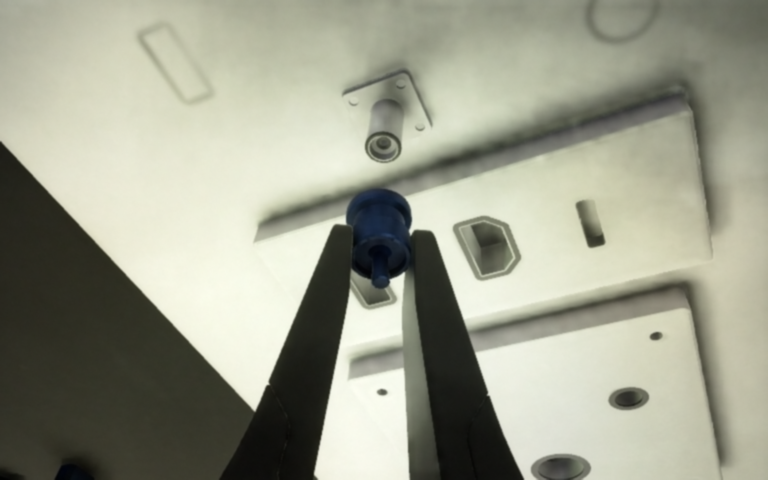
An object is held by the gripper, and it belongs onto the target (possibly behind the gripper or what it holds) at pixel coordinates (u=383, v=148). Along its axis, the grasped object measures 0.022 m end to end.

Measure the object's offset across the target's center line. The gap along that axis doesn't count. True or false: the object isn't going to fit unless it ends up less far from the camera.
True
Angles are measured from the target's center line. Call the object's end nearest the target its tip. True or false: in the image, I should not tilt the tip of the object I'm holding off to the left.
True
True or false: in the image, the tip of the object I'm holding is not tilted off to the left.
False
